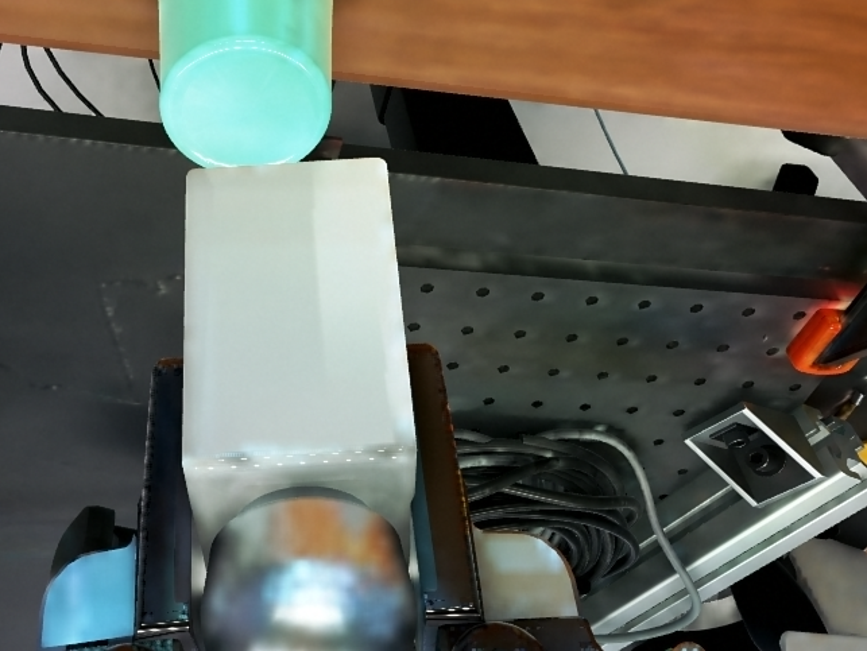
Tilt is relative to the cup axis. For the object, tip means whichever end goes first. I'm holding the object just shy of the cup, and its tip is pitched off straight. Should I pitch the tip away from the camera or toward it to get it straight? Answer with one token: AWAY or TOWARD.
TOWARD
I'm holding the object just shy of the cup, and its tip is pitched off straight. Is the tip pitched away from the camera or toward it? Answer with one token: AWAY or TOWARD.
AWAY
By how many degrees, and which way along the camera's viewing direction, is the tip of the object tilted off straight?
3° away from the camera
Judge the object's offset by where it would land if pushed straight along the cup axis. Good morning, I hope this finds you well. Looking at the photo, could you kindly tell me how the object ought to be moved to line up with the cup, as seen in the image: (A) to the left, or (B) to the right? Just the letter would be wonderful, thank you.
A
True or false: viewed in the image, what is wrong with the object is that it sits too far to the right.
True
